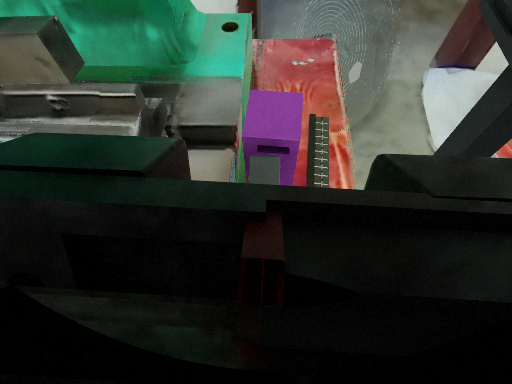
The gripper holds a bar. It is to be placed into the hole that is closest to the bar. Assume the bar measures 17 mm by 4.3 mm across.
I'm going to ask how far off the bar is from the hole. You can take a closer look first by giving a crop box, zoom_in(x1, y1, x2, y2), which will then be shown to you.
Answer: zoom_in(210, 100, 310, 200)
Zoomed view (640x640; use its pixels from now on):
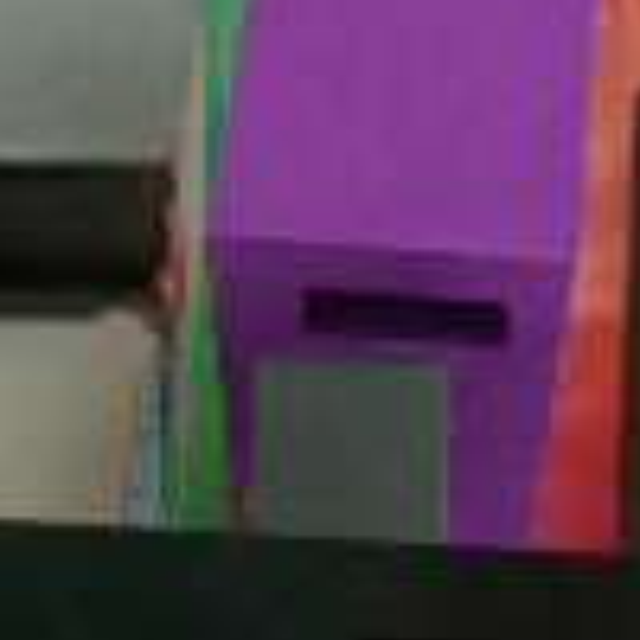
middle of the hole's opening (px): (402, 318)
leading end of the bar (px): (352, 353)
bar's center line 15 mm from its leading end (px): (346, 517)
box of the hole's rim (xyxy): [296, 288, 510, 349]
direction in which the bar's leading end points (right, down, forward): [0.04, -0.97, 0.26]
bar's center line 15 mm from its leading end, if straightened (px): (332, 498)
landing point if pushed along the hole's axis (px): (361, 286)
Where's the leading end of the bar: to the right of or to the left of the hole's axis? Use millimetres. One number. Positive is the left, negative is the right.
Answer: 4
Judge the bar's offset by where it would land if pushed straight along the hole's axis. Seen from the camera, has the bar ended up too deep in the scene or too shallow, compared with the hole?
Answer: Too shallow
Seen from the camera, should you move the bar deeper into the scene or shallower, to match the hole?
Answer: Deeper
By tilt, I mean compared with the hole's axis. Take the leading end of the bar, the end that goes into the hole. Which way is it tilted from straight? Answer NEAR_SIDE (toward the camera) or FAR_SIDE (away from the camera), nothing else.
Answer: NEAR_SIDE
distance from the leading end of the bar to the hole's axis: 6 mm
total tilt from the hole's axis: 14.6°
